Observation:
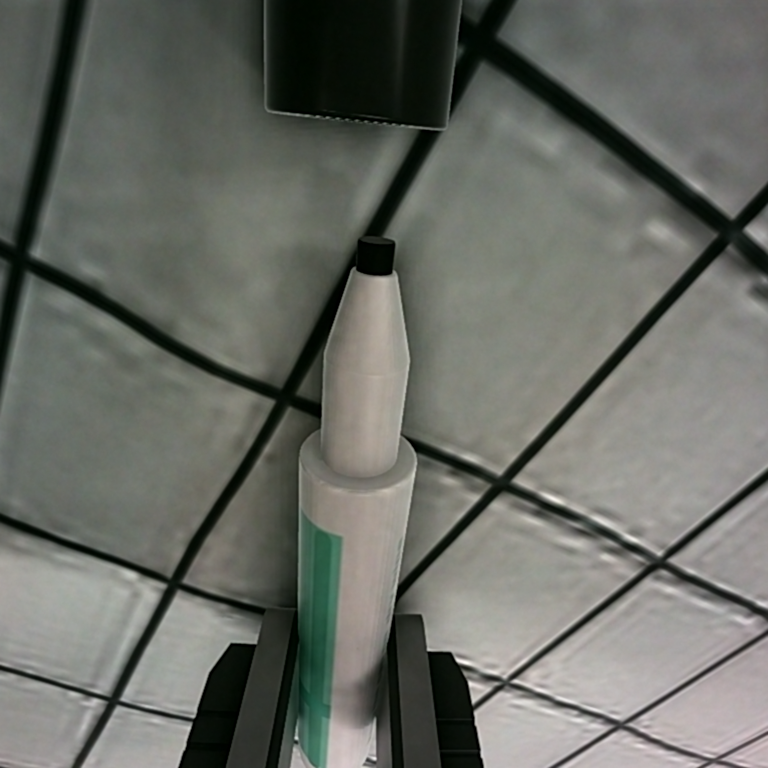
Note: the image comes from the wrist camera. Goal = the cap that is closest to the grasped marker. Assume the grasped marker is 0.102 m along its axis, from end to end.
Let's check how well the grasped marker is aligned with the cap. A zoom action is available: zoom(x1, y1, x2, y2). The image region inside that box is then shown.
zoom(200, 60, 600, 460)
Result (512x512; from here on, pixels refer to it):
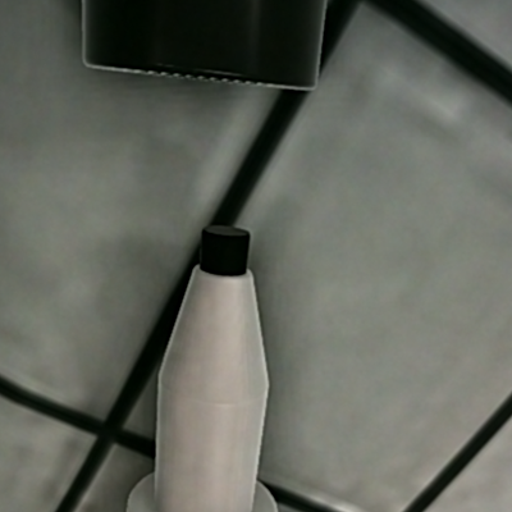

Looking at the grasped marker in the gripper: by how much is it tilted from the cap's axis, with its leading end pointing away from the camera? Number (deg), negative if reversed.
0.9

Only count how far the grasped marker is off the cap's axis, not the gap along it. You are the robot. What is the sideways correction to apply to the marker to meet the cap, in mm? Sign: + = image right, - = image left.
-3 mm

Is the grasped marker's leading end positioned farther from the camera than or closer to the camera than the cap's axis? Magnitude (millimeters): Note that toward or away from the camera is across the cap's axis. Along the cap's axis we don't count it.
Hard to tell from this view: somewhere between 1 mm closer and 12 mm farther. A closer look or another angle would help.
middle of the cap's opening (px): (201, 78)
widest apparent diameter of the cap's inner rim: 149 px
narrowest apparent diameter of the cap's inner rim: 3 px
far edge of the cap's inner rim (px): (203, 79)
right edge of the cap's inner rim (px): (275, 86)
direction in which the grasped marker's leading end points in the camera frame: [0.09, -0.88, -0.47]
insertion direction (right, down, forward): [0.09, -0.87, -0.48]
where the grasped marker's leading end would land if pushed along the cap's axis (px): (238, 82)
